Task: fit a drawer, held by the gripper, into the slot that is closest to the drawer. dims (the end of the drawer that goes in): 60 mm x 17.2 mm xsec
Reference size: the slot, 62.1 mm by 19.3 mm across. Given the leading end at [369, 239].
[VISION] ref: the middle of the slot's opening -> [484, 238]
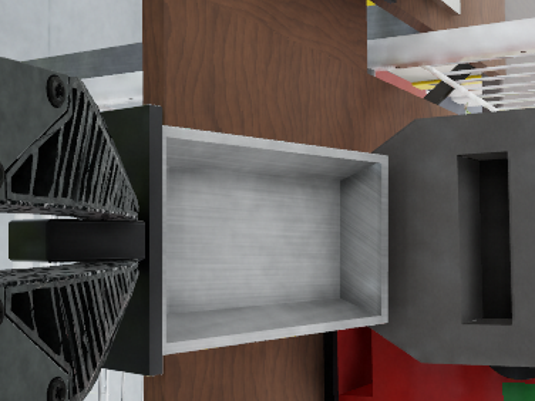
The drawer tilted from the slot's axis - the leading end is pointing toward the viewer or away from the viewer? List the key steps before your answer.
If it were straight, the drawer would be seen about 28° from end-on
It's seen about 39° from end-on
Its tail end leans 39 - 28 = 11° away from the viewer, so its leading end points toward the viewer
Final answer: Toward

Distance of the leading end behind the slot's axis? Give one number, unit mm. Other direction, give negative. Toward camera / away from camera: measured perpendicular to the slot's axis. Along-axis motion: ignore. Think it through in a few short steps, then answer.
Leading end at [369, 239], slot at [484, 238]
Gap along the axis ≈ 14.3 mm
Pushed straight in, it lands at [387, 239]
Its miss has a component of 96.9 px away from the viewer
Scale that way ≈ 2.48 px/mm
Offset = 96.9 / 2.48 = 39.1 mm
Final answer: 39.1

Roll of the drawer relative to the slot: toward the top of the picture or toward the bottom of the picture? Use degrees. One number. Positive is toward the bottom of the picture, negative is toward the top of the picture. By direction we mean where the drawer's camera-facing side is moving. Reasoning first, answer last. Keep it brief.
Across its leading end, its midline runs from [369, 321] to [369, 156]
Matched to the slot, that would run from [371, 321] to [368, 157]
So it's rolled about 2° toward the bottom of the picture
Final answer: 2

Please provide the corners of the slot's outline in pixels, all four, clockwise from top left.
[457, 154], [507, 151], [512, 325], [461, 324]

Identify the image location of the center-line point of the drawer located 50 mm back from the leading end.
[268, 239]

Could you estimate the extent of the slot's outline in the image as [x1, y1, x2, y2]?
[457, 151, 512, 325]

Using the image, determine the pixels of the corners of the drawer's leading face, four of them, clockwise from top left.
[351, 158], [388, 155], [388, 323], [351, 320]

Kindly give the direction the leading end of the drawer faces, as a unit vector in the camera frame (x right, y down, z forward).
[0.57, 0.00, 0.82]

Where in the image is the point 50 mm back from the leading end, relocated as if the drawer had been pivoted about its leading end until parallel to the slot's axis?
[293, 239]
